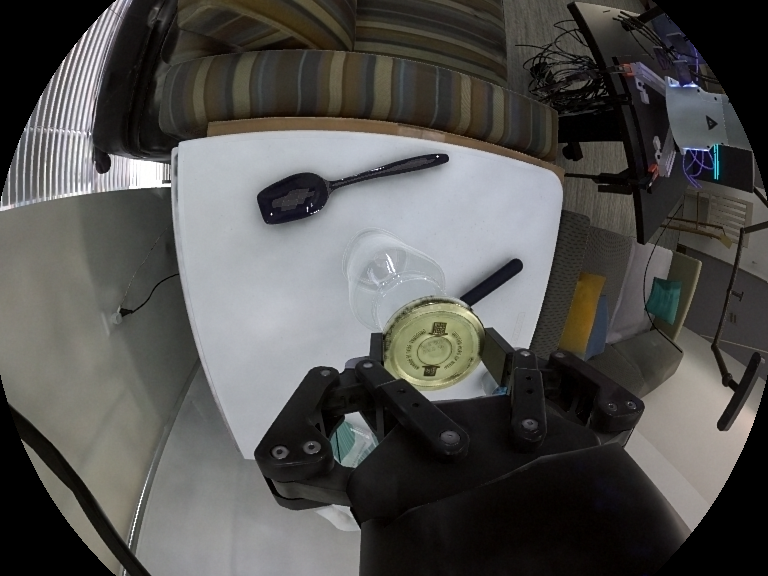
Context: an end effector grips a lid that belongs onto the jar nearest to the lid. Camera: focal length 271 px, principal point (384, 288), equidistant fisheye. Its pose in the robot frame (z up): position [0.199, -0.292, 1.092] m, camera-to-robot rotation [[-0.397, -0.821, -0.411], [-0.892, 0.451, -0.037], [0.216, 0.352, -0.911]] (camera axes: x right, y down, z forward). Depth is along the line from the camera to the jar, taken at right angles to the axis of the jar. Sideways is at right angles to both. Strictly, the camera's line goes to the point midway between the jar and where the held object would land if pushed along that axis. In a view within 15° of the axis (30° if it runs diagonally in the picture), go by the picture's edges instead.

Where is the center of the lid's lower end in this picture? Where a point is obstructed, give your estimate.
(432, 342)
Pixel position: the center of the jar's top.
(413, 314)
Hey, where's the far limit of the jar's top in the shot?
(431, 339)
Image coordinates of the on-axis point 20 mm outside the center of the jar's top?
(422, 327)
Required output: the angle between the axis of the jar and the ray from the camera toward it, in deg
33
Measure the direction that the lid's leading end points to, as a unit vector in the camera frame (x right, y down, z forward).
[-0.02, -0.37, 0.93]
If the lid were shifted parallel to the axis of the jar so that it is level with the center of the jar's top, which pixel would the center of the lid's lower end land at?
(412, 314)
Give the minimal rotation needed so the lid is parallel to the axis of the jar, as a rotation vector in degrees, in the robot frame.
[11, -4, 0]
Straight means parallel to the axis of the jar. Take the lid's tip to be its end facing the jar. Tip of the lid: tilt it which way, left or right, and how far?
10° to the left
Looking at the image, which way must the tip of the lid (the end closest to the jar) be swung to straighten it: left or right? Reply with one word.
left
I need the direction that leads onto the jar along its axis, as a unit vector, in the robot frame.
[0.00, 0.00, -1.00]
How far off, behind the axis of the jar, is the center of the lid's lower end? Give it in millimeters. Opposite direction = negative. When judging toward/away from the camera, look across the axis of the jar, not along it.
-0.6
